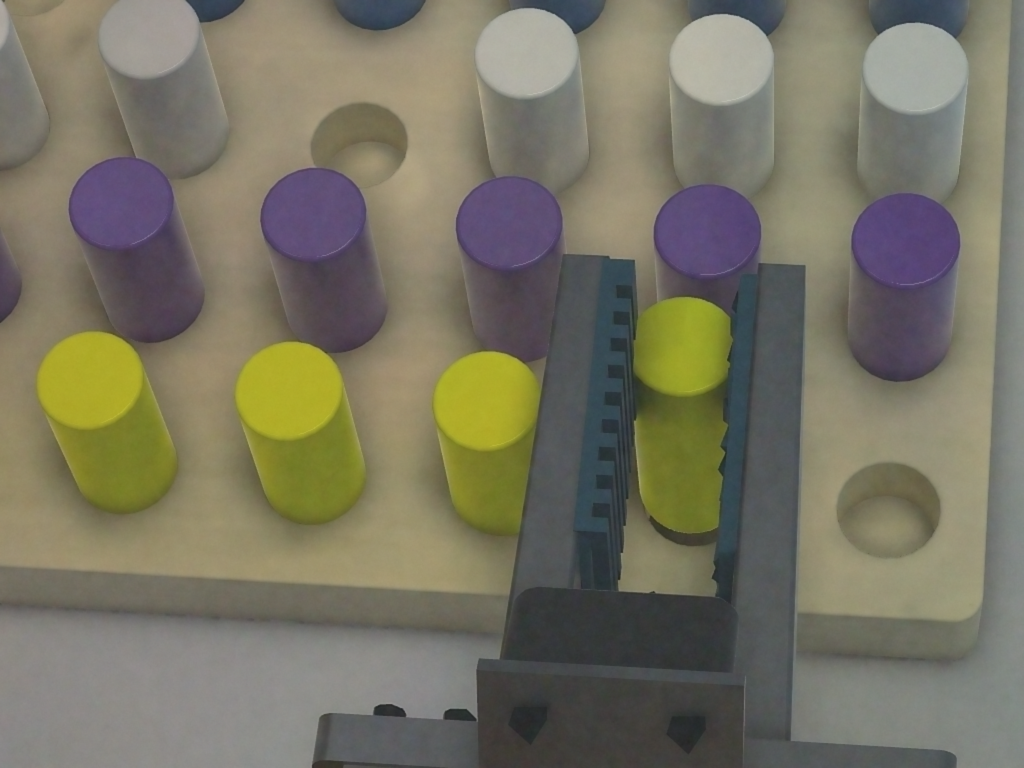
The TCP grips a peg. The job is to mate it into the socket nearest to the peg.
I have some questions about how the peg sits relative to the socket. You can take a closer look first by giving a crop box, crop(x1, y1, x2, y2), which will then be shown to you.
crop(510, 240, 830, 560)
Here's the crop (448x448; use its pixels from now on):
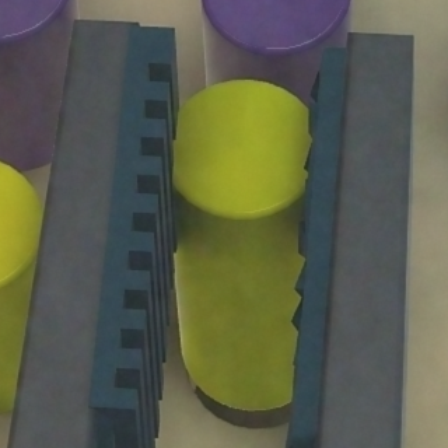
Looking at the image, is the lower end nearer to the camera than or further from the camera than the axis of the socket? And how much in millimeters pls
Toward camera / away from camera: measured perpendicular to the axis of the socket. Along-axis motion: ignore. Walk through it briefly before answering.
Lower end at [255, 346], socket at [258, 361]
Gap along the axis ≈ 2.7 mm
Pushed straight in, it lands at [256, 357]
Its miss has a component of 4.2 px further from the camera
Scale that way ≈ 9.41 px/mm
Offset = 4.2 / 9.41 = 0.4 mm
Answer: further, 0.4 mm
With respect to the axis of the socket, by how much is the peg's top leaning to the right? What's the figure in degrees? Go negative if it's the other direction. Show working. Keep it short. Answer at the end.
Lower end at [255, 346]
30 mm back along its center line: [246, 200]
If it were straight, that would be at [248, 217]
The difference has a component of 1.6 px to the left
At about 10.9 px/mm, that's 1.6 / 10.9 = 0.1 mm
Its top leans asin(0.1 / 30) = 0° that way
Answer: 0
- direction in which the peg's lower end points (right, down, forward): [0.07, 0.47, 0.88]
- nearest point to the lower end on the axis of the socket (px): [258, 350]
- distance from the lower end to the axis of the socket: 0.5 mm
